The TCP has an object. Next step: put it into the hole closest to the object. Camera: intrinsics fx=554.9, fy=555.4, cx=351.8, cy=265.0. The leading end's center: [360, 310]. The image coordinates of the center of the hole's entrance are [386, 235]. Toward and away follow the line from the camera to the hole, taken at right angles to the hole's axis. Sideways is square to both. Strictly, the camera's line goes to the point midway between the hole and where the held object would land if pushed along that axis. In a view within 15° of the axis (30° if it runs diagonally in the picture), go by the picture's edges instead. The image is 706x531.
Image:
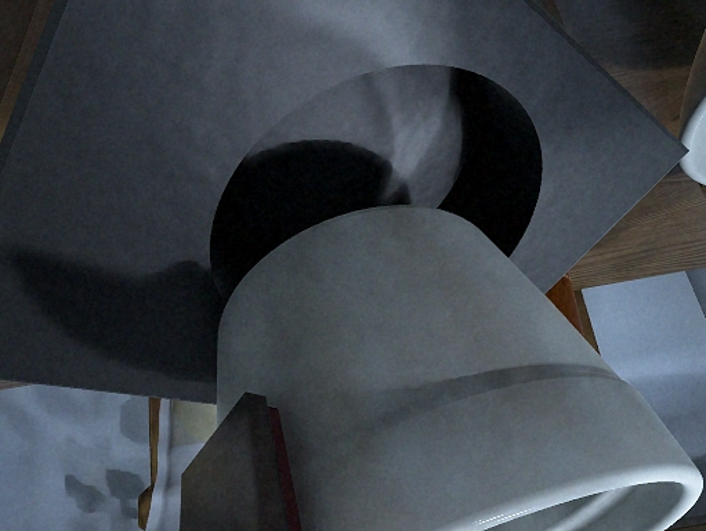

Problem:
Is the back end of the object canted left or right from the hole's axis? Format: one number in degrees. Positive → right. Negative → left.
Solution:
-3

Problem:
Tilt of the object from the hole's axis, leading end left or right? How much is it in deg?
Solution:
Right, 3 degrees

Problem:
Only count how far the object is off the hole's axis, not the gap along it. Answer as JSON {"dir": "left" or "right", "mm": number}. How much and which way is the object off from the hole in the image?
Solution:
{"dir": "left", "mm": 14.1}

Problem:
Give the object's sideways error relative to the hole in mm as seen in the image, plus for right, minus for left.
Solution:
-14.1 mm

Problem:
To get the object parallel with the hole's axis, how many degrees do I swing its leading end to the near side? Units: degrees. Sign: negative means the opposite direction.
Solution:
-3

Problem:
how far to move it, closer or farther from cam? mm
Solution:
closer, 16.1 mm

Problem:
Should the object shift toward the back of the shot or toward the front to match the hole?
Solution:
Toward the front
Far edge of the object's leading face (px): [397, 369]
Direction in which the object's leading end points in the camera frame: [-0.29, -0.70, 0.65]
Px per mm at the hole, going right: 4.3
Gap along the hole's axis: 3.0 mm
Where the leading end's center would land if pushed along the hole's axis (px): [356, 301]
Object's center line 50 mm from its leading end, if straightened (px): [448, 496]
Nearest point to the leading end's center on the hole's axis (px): [391, 243]
